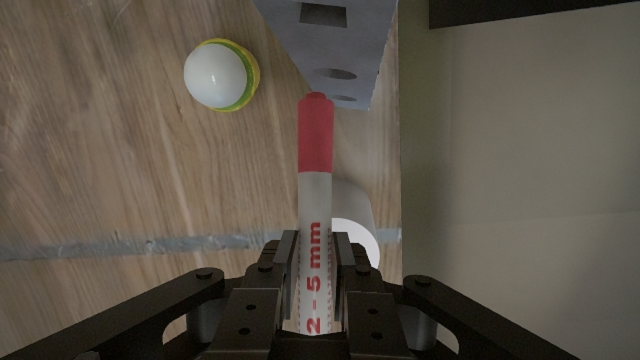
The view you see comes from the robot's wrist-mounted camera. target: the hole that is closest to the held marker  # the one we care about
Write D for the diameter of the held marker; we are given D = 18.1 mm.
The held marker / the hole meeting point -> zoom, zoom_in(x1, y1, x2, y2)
zoom_in(240, 10, 470, 240)
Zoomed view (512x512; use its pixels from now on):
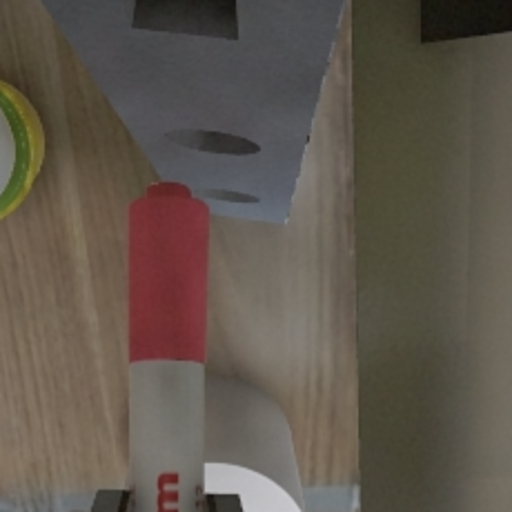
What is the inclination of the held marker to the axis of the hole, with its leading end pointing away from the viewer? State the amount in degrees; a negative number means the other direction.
+11
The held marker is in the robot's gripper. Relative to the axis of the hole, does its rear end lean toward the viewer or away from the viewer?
toward
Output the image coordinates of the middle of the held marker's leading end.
(168, 188)
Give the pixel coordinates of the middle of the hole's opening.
(213, 142)
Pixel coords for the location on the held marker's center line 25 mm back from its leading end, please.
(167, 302)
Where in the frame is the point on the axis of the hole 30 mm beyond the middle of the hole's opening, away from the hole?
(192, 281)
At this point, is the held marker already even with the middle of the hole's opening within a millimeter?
no
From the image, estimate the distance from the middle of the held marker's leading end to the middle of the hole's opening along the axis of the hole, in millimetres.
11.1
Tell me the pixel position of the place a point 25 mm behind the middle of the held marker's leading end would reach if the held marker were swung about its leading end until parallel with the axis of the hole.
(151, 303)
